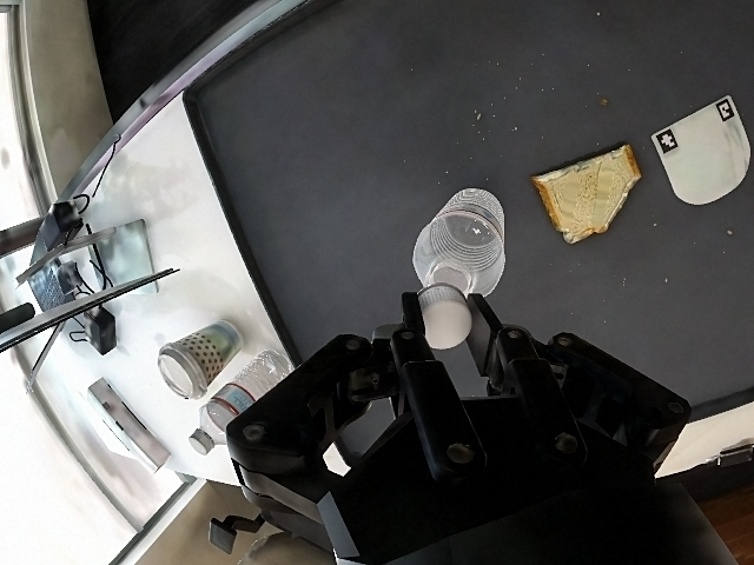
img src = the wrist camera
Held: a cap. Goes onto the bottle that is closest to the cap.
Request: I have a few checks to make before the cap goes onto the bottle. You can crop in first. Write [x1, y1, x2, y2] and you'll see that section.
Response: [370, 260, 490, 380]
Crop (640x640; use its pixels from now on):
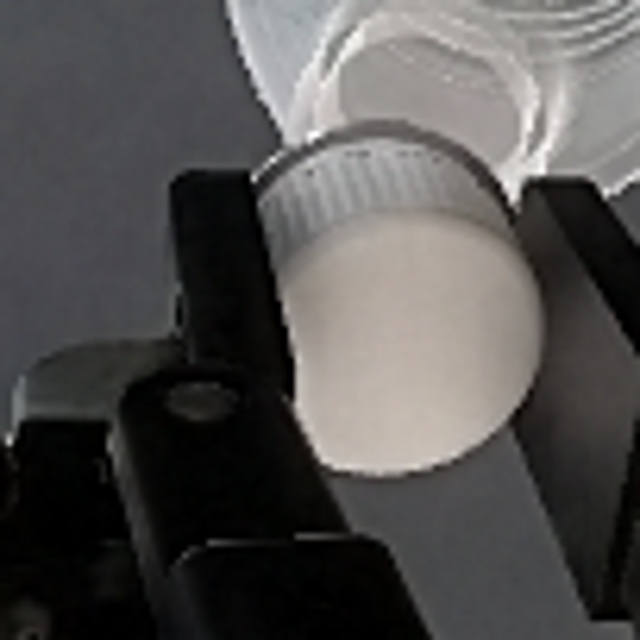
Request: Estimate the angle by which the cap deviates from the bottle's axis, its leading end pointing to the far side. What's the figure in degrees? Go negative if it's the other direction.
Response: 5
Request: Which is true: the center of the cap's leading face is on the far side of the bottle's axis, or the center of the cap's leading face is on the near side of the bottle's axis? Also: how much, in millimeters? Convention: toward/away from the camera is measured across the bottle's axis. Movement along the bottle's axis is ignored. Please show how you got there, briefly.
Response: Leading end at [367, 259], bottle at [418, 137]
Gap along the axis ≈ 28.8 mm
Pushed straight on, it lands at [416, 138]
Its miss has a component of 2.0 px to the far side
Scale that way ≈ 9.0 px/mm
Offset = 2.0 / 9.0 = 0.2 mm
Answer: far side, 0.2 mm
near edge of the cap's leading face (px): [417, 122]
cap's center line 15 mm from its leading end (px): [395, 341]
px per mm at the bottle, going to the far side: 9.0
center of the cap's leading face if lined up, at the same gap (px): [369, 258]
